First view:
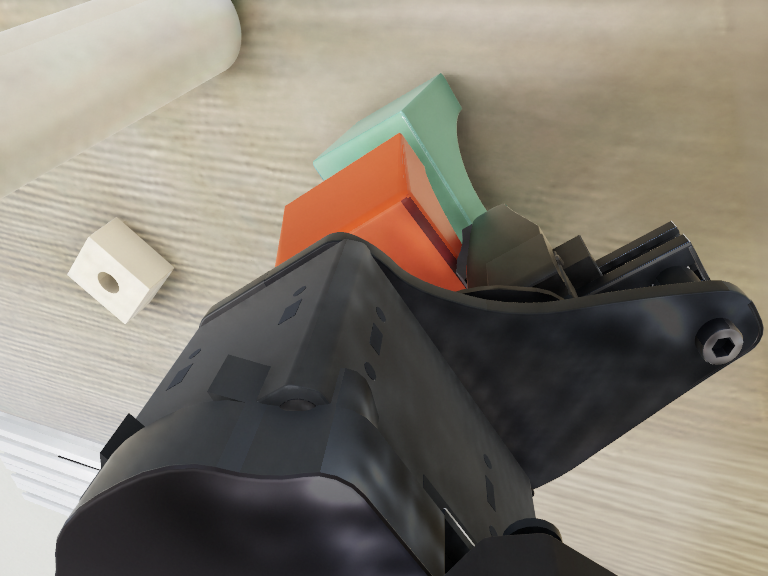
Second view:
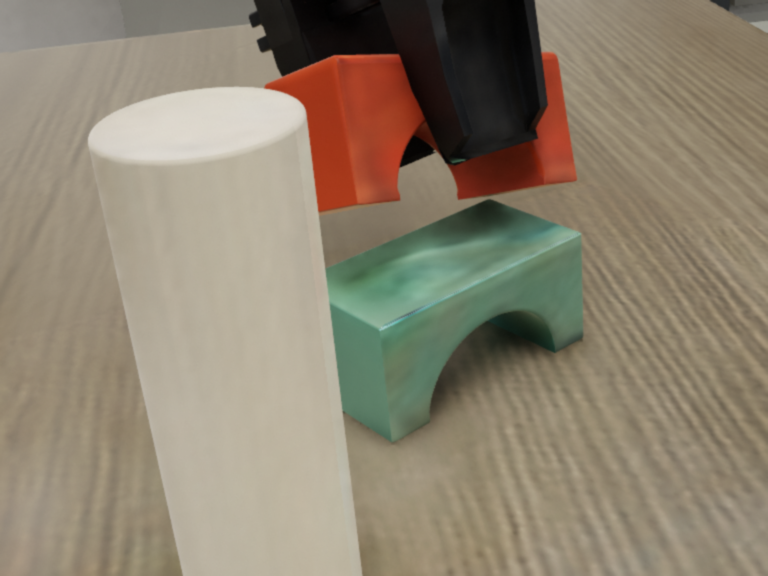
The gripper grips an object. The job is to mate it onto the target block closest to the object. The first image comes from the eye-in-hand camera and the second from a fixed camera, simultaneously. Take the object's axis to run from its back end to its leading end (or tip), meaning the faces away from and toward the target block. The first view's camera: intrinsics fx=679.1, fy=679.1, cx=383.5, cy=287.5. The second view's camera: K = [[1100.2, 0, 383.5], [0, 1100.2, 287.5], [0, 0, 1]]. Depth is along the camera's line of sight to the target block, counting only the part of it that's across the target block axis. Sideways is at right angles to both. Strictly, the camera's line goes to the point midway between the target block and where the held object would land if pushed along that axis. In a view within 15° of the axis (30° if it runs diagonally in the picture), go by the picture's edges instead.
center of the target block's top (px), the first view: (418, 238)
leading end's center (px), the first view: (413, 263)
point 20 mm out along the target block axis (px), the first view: (388, 281)
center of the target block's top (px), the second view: (441, 255)
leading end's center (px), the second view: (431, 200)
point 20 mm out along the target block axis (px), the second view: (435, 171)
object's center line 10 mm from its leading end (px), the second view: (425, 154)
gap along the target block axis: 0.0121 m
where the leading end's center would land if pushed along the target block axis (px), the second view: (435, 249)
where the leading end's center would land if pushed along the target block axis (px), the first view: (430, 237)

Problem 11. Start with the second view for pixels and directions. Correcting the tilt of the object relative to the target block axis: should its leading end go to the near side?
no

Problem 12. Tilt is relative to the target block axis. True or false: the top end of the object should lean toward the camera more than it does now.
True

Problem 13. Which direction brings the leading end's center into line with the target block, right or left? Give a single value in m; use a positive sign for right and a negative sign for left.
0.0012

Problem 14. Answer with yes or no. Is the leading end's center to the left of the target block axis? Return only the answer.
yes

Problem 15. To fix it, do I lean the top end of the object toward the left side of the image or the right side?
Right side

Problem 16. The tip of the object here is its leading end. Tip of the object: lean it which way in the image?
Left

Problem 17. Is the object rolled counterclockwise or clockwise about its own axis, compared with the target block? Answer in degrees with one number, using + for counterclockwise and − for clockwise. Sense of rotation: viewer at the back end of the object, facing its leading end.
-2

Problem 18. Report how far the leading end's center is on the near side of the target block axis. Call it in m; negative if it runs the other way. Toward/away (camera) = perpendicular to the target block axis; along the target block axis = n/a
-0.0032

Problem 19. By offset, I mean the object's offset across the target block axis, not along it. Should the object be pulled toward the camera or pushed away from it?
pulled
